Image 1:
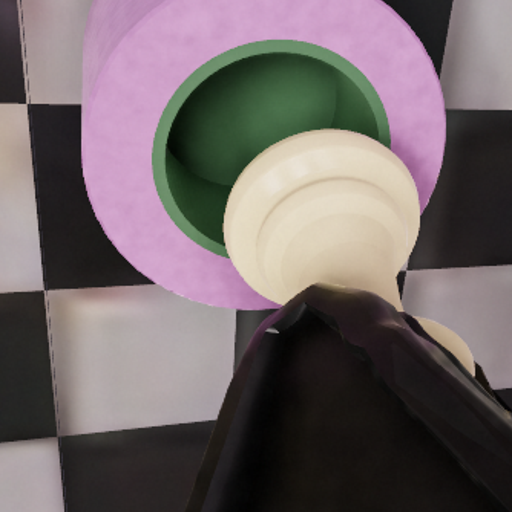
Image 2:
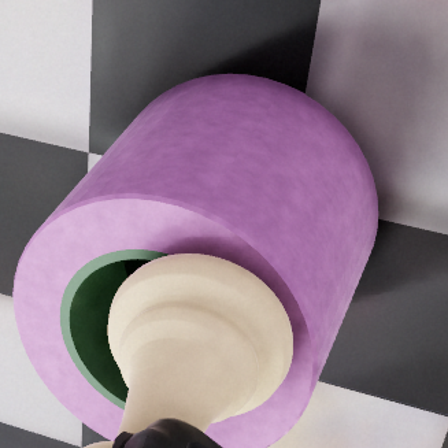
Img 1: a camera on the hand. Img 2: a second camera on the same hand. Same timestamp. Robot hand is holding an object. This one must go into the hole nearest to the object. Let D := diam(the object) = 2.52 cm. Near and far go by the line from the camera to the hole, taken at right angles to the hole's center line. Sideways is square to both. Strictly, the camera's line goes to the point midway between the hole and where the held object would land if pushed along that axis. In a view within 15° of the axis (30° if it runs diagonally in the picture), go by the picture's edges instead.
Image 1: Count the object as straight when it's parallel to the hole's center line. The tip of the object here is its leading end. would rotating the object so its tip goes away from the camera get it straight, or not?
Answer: yes
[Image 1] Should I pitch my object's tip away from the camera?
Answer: Yes.
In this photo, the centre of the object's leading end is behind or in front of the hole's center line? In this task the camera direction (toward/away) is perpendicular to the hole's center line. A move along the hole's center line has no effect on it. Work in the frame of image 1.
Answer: Behind
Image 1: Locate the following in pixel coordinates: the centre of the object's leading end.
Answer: [320, 214]
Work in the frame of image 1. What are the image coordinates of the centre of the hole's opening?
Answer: [276, 159]
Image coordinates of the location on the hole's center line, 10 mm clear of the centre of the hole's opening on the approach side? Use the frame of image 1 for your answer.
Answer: [293, 194]
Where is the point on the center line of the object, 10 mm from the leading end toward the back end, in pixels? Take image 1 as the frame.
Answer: [336, 257]
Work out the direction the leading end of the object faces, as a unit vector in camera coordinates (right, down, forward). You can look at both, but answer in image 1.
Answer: [-0.23, -0.55, 0.80]
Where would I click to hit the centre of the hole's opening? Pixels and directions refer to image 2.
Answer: [156, 342]
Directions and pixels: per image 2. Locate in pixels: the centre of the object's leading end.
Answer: [203, 328]
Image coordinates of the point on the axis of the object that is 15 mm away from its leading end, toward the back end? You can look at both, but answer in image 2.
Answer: [172, 400]
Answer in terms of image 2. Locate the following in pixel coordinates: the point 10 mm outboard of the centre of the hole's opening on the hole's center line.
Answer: [130, 383]
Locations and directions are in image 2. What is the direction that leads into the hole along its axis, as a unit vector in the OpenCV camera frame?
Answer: [0.39, -0.61, 0.69]
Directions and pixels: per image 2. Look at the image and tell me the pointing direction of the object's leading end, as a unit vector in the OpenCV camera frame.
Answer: [0.33, -0.66, 0.68]
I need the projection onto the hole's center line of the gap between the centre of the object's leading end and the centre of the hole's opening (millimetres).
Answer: 1.7 mm
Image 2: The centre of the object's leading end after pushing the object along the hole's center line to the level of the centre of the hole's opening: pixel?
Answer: [207, 321]
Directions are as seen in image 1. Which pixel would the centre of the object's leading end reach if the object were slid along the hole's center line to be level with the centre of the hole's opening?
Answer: [316, 208]
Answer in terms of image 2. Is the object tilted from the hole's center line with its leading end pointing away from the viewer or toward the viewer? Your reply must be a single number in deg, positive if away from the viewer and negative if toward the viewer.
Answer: -1
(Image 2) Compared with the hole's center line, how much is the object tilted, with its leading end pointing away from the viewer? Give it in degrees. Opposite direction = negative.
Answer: -1
